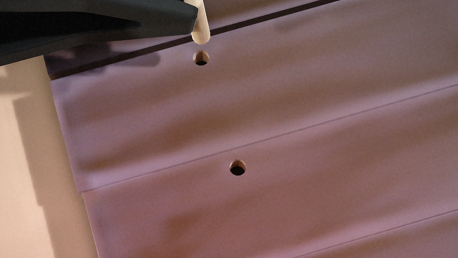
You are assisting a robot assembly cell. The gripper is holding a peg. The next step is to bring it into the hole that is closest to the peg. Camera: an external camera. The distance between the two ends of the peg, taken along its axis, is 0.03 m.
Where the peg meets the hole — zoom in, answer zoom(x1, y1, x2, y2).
zoom(150, 0, 250, 100)
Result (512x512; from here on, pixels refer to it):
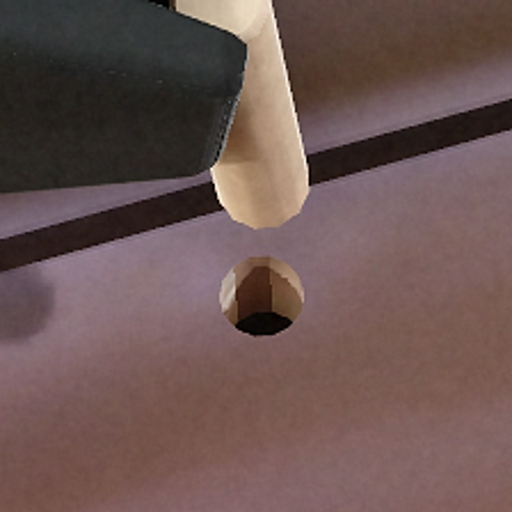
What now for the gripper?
Swing the peg's rear end 4 degrees right, pivoting on its leading end. Shift the peg 0.6 mm left. Then slide it straight in.
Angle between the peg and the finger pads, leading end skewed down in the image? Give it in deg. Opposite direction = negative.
-2
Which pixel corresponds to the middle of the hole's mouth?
(261, 296)
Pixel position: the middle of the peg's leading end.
(264, 188)
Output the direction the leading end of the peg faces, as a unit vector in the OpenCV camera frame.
[0.06, 0.25, 0.97]
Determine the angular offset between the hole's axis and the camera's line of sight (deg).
17 degrees
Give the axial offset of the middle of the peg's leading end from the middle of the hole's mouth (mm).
21.9 mm
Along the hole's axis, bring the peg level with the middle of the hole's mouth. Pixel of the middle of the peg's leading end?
(270, 295)
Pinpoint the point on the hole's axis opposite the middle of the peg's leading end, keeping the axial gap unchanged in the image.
(254, 189)
